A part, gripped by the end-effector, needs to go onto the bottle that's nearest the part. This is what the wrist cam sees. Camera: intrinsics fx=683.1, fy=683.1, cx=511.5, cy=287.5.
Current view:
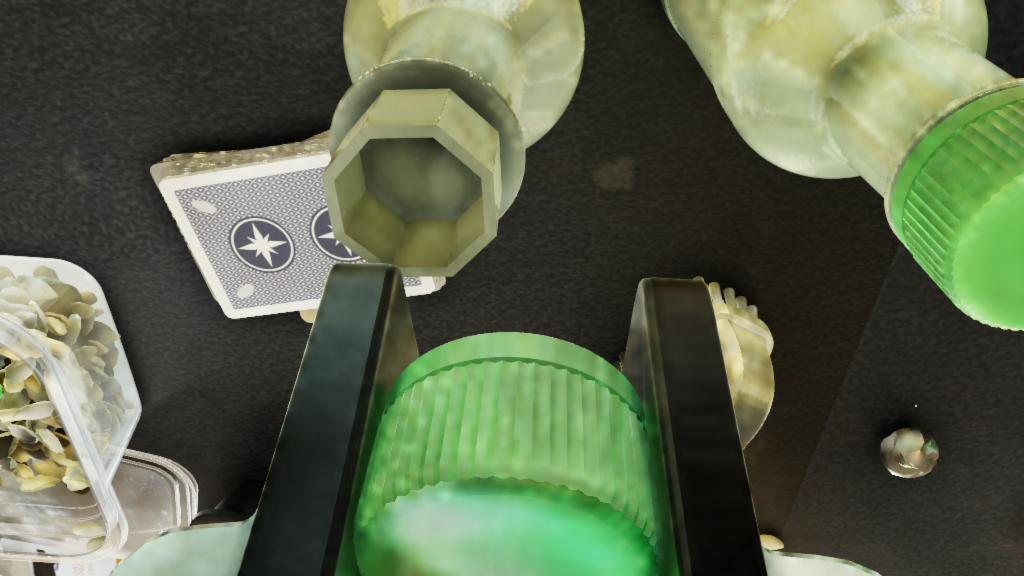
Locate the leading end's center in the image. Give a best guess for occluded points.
[514, 430]
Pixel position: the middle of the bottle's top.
[410, 206]
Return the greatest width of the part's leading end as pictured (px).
262
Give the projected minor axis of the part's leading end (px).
177
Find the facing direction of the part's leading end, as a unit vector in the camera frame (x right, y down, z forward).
[0.05, -0.60, 0.80]
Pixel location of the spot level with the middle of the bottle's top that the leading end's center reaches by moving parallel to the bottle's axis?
[520, 299]
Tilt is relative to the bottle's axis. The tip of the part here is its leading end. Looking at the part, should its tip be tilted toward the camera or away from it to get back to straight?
away
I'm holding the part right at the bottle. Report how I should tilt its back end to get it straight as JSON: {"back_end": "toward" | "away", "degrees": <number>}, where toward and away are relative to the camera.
{"back_end": "toward", "degrees": 2.1}
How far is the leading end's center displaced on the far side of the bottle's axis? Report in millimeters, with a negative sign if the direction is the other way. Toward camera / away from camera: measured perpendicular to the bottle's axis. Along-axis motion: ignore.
10.5
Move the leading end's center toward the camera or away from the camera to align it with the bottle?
toward
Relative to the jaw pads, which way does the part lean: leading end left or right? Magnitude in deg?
0.4 deg right
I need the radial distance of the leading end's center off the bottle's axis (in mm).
18.3
